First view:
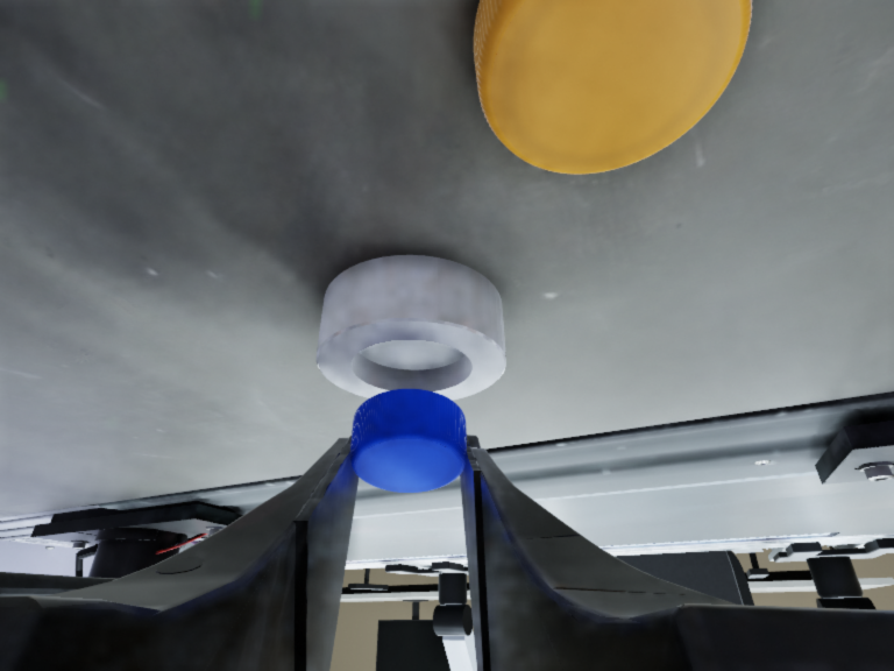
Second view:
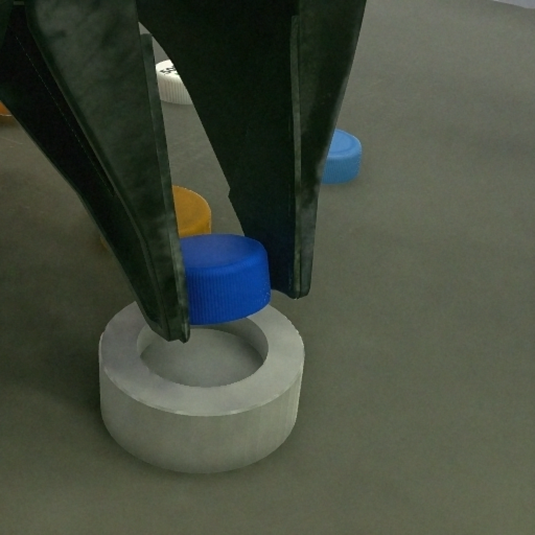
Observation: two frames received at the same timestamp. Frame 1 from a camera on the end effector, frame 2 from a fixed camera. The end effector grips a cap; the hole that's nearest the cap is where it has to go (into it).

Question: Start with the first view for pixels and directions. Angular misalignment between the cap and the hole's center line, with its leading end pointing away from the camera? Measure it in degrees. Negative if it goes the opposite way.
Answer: 16

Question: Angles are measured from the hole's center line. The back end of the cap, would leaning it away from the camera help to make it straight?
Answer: Yes

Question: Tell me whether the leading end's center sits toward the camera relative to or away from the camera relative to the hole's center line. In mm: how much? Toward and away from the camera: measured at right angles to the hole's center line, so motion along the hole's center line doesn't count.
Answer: 3 mm away

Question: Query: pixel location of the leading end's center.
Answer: (409,424)

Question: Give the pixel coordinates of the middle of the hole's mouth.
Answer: (412,369)

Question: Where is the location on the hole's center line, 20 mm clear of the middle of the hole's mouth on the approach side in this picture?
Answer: (410,436)

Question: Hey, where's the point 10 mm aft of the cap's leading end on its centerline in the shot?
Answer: (408,455)

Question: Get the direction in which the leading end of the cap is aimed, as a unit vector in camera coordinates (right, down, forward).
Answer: [-0.03, -0.70, 0.71]

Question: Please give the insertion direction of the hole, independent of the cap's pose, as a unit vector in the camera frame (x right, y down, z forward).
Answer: [-0.01, -0.87, 0.50]

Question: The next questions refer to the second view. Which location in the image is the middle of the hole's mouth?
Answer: (203,343)

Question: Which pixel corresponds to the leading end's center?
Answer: (209,300)

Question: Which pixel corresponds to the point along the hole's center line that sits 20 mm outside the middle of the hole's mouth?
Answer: (206,281)

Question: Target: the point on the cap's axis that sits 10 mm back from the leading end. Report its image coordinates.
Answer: (206,263)

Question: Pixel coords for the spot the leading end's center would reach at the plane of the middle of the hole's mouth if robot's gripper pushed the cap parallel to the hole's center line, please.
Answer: (207,349)

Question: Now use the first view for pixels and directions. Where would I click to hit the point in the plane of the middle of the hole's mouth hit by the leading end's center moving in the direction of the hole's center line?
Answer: (411,372)

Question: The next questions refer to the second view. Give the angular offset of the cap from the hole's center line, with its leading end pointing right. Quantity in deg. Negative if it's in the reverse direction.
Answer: 8

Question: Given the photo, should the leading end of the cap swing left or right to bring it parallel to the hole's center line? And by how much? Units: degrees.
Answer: 8° left
